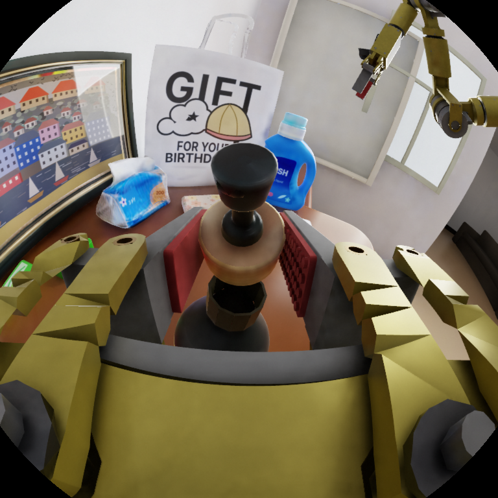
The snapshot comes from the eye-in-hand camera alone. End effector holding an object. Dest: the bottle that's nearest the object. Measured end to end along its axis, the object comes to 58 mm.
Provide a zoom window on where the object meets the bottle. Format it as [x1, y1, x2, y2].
[100, 110, 410, 420]
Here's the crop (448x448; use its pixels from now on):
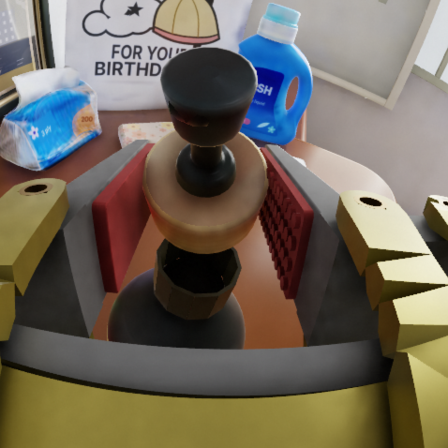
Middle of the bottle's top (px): x=199, y=259
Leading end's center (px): x=204, y=203
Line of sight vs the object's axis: 26°
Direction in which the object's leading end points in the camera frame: [-0.05, 0.44, 0.90]
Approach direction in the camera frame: [-0.22, 0.72, 0.65]
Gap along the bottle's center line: 17.3 mm
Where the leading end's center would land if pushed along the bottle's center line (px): x=195, y=235
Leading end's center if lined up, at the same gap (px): x=209, y=228
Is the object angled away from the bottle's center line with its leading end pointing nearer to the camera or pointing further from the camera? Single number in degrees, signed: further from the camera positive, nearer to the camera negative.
23
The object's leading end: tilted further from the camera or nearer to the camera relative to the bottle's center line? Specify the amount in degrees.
23° further
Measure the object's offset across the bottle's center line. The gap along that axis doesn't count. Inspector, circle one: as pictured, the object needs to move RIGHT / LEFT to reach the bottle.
Right
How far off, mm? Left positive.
3.9 mm
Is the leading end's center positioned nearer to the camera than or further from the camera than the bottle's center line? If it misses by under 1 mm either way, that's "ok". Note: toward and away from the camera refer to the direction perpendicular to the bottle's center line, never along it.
Further
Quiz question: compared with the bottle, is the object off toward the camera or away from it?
Away from it
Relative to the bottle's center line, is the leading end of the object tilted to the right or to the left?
Right
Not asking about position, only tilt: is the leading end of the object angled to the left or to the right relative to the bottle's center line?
Right
